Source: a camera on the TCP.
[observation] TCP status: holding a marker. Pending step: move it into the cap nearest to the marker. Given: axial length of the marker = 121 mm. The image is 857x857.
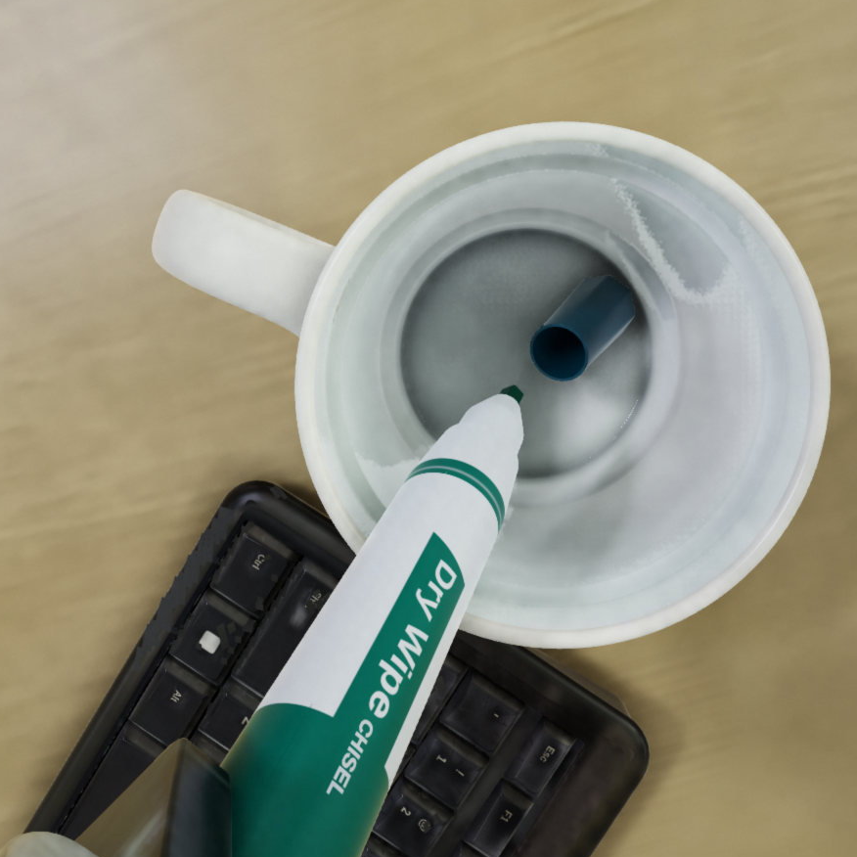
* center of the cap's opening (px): (558, 352)
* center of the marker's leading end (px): (511, 390)
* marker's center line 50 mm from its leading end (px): (425, 551)
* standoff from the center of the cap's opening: 29 mm
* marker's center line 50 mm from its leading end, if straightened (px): (386, 518)
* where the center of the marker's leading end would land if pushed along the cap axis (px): (560, 340)

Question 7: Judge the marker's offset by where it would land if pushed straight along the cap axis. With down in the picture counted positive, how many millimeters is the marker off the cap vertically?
-3 mm

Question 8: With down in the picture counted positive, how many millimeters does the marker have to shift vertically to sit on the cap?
3 mm

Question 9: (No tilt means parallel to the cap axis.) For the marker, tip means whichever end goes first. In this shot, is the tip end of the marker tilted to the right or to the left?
It's tilted to the left.

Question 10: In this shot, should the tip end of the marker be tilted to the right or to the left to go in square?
It should be tilted to the right.

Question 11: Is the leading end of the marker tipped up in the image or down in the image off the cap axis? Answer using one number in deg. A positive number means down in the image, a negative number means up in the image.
-5
